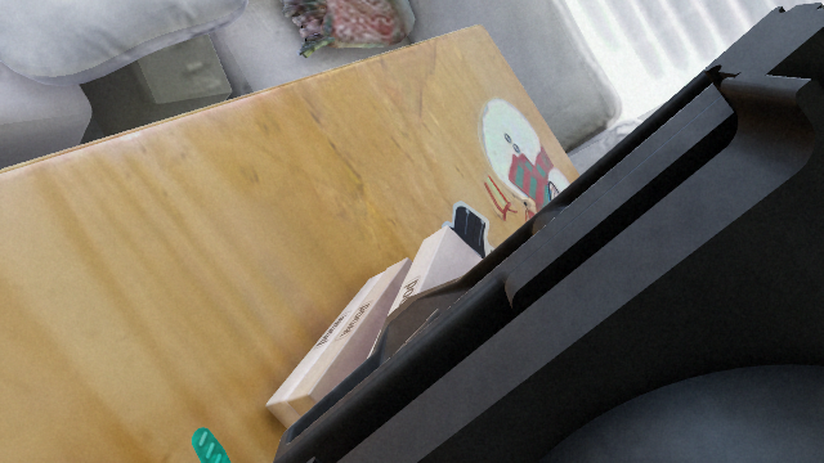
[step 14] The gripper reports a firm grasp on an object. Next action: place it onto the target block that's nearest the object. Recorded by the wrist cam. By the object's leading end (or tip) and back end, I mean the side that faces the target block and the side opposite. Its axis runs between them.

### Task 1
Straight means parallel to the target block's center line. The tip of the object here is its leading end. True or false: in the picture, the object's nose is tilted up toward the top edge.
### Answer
False

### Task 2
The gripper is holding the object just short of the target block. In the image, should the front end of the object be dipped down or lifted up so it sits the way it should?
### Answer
up

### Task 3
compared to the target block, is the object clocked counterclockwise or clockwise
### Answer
counterclockwise
